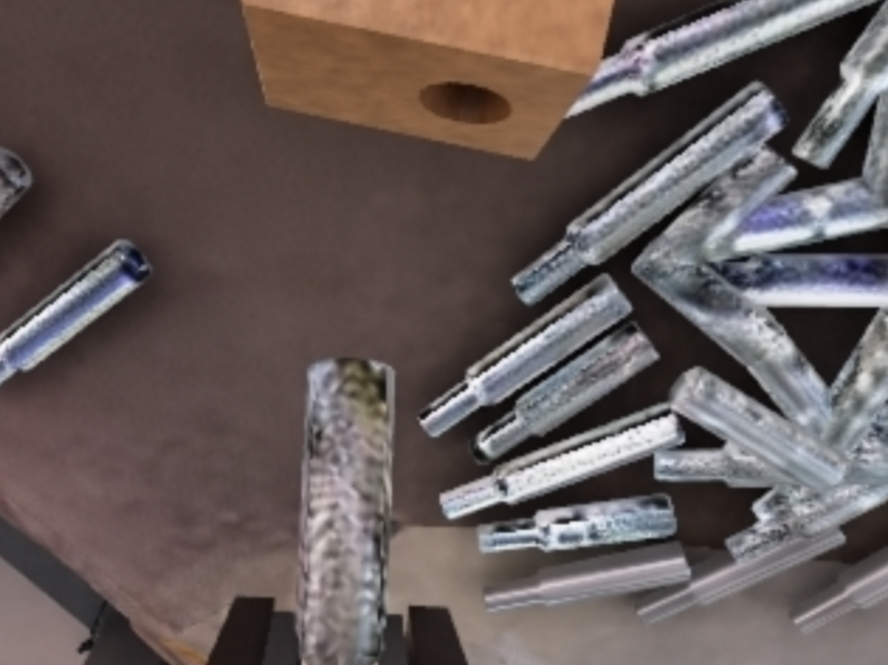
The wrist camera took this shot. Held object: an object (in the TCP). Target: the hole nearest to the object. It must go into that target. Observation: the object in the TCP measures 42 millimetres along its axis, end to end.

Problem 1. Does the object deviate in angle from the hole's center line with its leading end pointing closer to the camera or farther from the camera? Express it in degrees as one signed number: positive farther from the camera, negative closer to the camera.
+10
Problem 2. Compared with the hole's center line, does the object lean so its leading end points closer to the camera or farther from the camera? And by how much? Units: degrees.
farther, 10°
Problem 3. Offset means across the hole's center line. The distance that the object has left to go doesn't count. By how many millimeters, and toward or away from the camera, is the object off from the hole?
1.7 mm toward the camera.
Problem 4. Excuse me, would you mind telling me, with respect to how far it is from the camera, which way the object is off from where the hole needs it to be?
Too near the camera
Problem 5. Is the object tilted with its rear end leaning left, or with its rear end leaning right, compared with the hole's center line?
right
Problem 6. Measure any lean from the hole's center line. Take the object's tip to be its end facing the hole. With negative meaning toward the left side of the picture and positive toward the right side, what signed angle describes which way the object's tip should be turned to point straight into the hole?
+9°
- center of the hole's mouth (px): [464, 104]
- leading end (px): [351, 368]
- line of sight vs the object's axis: 77°
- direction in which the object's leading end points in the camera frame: [0.04, -0.99, 0.14]
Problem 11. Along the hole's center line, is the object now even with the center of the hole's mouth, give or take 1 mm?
no
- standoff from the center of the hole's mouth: 29.0 mm
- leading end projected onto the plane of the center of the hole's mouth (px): [410, 86]
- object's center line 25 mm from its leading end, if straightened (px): [301, 606]
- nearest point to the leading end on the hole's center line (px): [406, 380]
